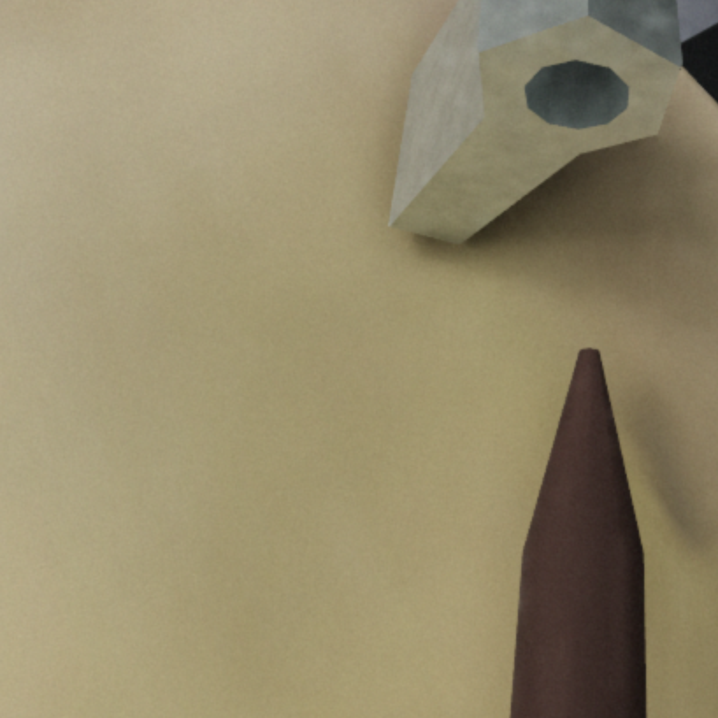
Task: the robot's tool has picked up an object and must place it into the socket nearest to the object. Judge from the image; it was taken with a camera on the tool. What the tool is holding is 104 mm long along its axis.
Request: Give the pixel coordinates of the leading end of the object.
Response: (589, 351)

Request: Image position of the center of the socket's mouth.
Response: (577, 97)

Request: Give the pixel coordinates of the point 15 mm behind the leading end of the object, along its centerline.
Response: (584, 526)

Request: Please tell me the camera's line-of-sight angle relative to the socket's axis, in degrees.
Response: 51.2

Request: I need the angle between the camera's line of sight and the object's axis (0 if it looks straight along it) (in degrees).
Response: 70.1

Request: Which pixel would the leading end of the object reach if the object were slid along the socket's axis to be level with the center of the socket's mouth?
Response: (587, 103)

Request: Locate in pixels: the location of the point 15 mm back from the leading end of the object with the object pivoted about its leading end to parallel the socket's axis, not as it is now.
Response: (590, 526)

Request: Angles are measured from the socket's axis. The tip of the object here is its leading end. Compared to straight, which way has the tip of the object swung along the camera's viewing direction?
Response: Away from the camera

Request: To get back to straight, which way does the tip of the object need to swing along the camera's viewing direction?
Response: Toward the camera
